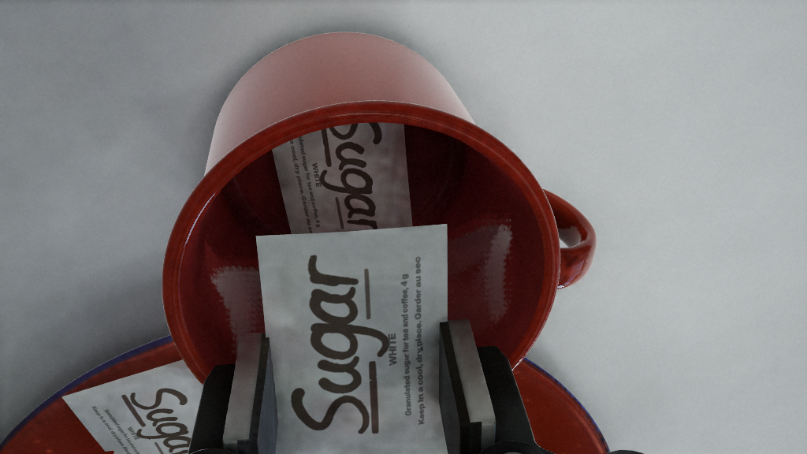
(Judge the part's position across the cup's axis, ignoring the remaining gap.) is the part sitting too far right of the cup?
no
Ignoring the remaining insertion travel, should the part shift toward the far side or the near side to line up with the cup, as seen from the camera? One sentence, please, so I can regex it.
It should shift toward the near side.
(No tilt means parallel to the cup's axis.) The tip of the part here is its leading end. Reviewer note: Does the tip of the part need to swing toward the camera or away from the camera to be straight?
The tip needs to swing 4° toward the camera.
